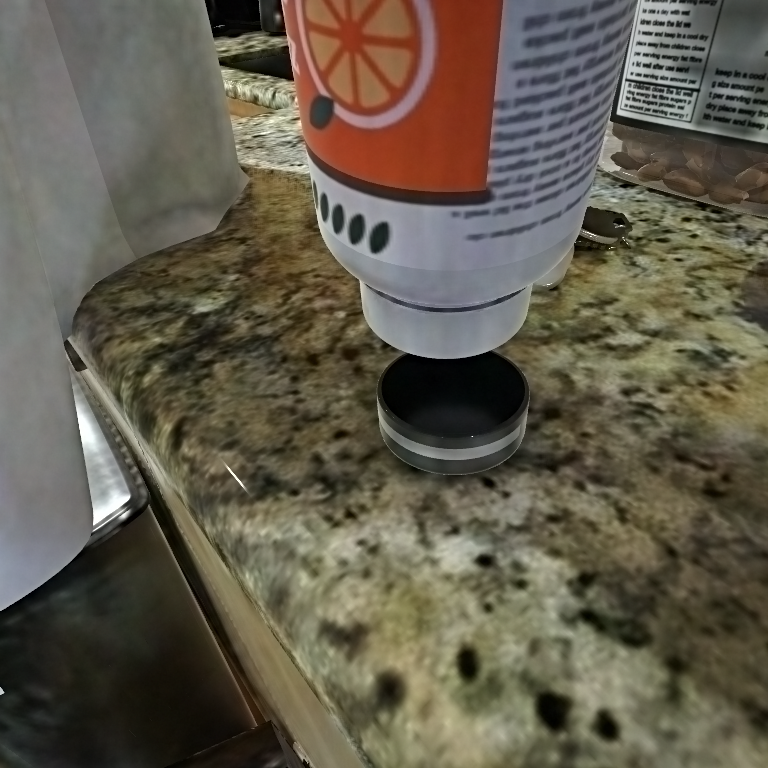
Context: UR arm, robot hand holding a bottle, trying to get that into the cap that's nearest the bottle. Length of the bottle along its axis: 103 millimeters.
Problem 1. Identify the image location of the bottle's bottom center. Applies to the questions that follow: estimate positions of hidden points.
x=444, y=299
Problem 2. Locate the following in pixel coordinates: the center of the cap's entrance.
x=452, y=385
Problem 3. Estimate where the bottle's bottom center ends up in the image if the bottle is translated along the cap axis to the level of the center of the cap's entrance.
x=443, y=397
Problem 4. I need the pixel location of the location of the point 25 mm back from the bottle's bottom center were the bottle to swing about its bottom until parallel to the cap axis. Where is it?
x=445, y=187
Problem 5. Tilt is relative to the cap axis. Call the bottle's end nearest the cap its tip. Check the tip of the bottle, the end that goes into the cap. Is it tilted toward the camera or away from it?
Away from it
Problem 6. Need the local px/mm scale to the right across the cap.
3.8
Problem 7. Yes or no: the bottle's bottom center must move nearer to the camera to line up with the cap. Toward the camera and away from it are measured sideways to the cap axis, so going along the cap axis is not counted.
no
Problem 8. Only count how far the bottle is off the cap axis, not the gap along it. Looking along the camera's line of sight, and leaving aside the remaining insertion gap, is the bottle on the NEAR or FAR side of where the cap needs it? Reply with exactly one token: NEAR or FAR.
NEAR
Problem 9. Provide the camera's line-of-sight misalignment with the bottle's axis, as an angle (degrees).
50 degrees
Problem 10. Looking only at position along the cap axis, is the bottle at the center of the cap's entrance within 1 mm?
no
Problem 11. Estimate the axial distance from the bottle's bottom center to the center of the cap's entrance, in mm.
28 mm
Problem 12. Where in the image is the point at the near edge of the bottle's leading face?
x=442, y=358
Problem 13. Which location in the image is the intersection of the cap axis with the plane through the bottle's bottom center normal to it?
x=454, y=288
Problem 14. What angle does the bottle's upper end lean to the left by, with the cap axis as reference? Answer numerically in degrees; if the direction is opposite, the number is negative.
-1
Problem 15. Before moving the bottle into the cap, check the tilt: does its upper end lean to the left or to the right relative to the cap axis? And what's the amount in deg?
right, 1 degree
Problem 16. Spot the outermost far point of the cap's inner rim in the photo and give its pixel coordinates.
x=452, y=344
